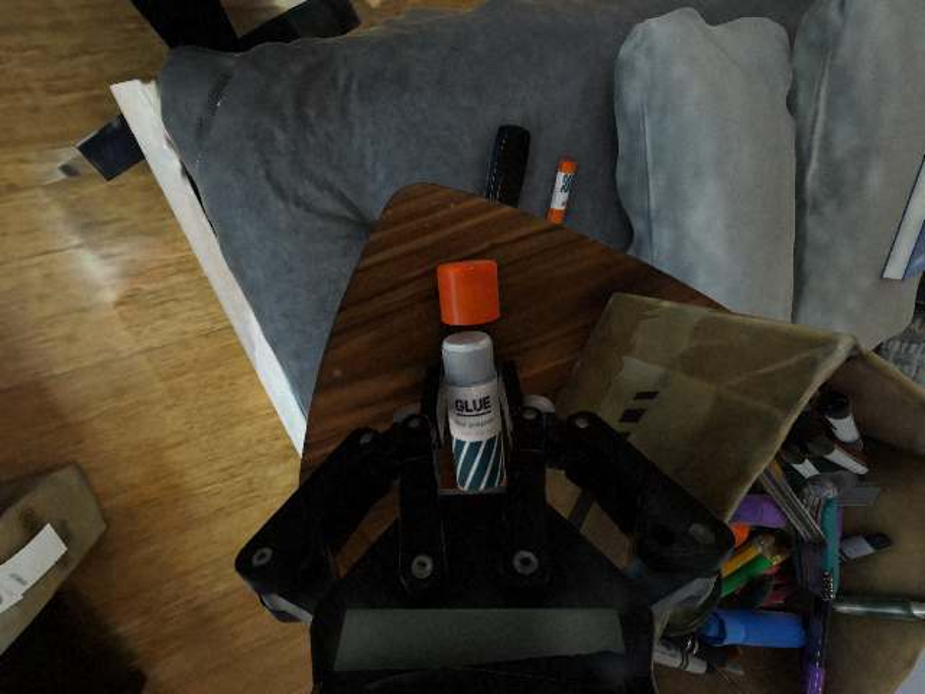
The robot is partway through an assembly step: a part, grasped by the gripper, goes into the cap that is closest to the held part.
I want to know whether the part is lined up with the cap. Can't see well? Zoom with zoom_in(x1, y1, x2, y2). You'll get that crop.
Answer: zoom_in(280, 260, 540, 520)
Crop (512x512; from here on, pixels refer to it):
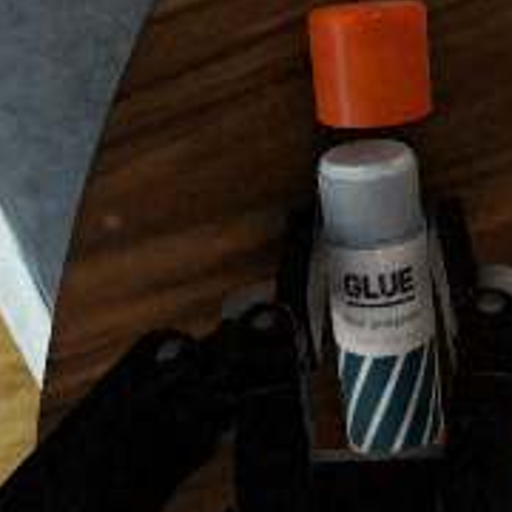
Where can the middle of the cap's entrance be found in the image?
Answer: (374, 113)
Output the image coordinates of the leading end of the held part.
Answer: (365, 151)
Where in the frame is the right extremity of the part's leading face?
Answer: (412, 146)
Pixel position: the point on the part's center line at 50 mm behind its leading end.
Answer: (385, 330)
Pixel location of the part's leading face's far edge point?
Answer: (364, 138)
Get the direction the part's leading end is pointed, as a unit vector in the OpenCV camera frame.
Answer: [-0.11, -0.94, -0.32]
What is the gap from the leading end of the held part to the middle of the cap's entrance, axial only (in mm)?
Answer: 9.2 mm
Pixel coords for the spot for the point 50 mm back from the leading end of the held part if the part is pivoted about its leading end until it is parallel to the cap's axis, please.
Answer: (382, 333)
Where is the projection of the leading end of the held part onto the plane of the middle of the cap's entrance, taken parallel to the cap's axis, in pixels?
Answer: (361, 114)
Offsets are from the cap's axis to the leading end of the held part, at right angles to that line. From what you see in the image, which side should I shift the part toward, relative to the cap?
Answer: The right
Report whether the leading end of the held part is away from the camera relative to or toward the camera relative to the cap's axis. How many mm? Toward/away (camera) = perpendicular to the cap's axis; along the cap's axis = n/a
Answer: Unclear from this view: somewhere between 12.0 mm toward and 1.0 mm away. I'd look again from closer, or from another side.
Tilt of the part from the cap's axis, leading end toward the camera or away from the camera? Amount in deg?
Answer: Toward, 1 deg
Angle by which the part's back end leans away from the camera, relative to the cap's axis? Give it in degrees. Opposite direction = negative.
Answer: 1
